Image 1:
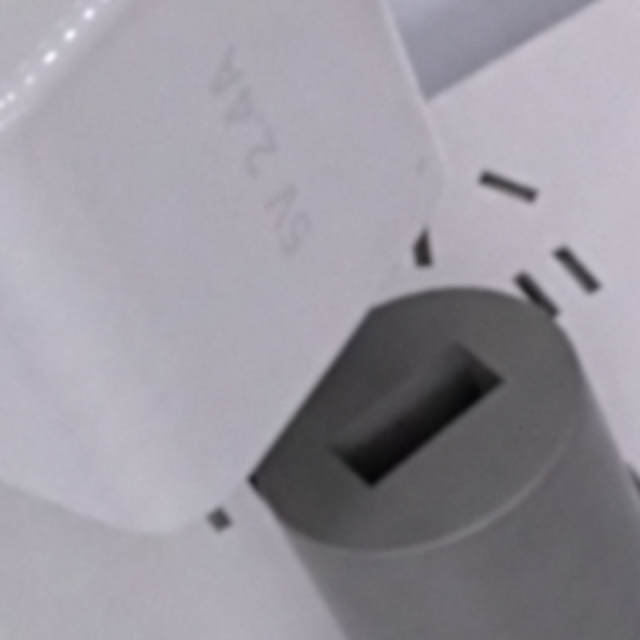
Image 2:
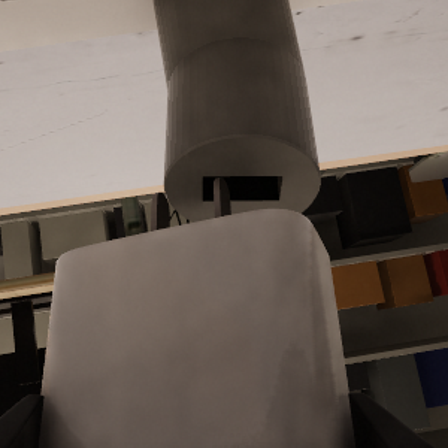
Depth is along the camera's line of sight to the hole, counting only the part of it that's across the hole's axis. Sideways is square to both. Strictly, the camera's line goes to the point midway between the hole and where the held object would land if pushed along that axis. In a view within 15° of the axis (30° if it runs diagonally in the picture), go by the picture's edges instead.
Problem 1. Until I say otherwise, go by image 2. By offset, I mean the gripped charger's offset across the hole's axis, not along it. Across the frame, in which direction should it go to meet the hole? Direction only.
right

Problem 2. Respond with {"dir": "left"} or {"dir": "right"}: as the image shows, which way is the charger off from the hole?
{"dir": "left"}

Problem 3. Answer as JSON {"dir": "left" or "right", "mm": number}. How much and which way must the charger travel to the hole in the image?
{"dir": "right", "mm": 10}

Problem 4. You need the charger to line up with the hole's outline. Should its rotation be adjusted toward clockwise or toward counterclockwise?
It should be adjusted toward clockwise.

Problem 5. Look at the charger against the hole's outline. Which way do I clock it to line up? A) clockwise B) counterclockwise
A

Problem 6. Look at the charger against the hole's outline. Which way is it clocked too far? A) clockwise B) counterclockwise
B

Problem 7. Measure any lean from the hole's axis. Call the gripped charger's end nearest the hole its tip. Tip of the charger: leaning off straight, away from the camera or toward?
Toward

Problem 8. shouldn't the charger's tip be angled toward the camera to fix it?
no

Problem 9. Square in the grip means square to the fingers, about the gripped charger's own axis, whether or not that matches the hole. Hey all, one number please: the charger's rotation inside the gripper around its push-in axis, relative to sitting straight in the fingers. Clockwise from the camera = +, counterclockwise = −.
-22°

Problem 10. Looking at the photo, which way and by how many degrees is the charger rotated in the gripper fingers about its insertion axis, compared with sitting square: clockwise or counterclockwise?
counterclockwise, 22°

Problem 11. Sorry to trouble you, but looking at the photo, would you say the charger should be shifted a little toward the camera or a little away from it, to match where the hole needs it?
away

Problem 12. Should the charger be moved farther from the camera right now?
Yes
